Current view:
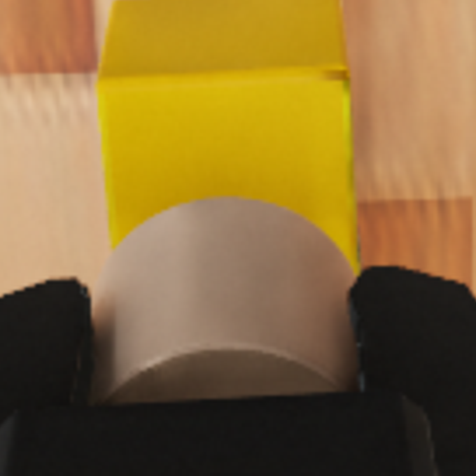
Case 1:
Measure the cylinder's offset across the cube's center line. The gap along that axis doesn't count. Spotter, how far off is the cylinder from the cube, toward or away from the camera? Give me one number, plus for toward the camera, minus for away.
-3 mm
